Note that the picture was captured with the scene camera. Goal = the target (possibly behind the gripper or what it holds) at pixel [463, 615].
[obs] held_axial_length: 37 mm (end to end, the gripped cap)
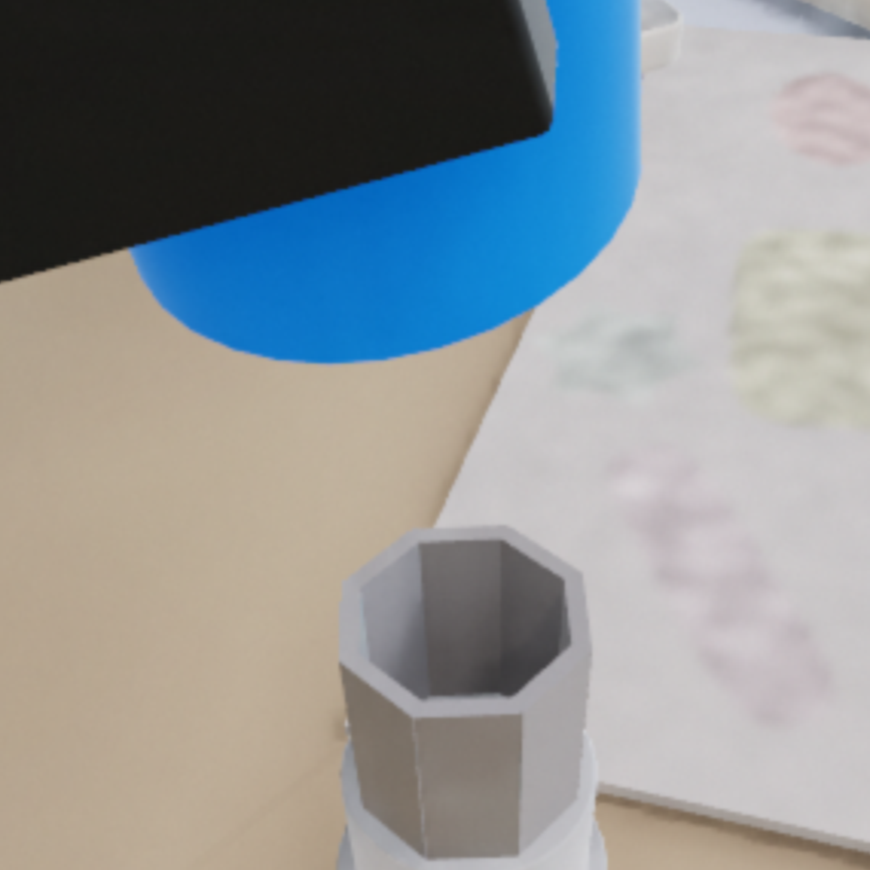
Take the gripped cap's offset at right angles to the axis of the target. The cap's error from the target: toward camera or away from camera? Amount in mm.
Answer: Toward camera, 3 mm.
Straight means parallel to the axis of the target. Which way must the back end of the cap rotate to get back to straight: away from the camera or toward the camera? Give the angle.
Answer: Away from the camera, 4°
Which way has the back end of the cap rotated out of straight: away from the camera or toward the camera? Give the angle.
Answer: Toward the camera, 4°
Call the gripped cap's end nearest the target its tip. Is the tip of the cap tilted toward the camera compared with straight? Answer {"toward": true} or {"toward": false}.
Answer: {"toward": false}
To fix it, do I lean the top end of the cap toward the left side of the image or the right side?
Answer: Right side
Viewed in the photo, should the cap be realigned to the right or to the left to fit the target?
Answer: Right
